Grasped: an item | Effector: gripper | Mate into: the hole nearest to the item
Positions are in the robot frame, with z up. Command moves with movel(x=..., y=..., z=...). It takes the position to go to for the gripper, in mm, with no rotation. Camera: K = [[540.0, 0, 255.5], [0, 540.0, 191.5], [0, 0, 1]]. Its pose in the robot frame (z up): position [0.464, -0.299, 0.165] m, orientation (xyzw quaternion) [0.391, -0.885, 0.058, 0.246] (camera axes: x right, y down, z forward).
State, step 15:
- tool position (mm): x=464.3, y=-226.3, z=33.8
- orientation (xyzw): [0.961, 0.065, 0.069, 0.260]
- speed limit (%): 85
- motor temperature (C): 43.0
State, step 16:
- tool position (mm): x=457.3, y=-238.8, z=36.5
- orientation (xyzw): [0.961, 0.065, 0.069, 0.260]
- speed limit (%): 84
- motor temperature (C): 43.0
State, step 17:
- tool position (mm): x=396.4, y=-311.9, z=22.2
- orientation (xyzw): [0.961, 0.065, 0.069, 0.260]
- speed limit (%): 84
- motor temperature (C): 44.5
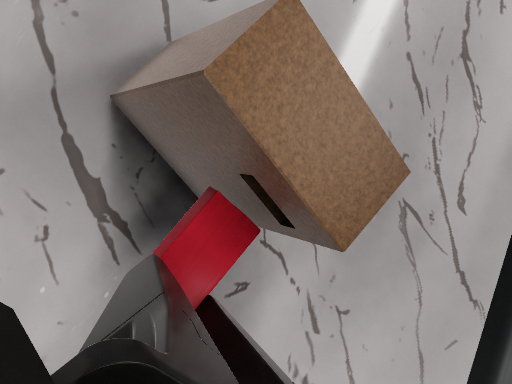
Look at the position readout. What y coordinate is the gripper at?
-311.9

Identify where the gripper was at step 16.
x=457.3, y=-238.8, z=36.5
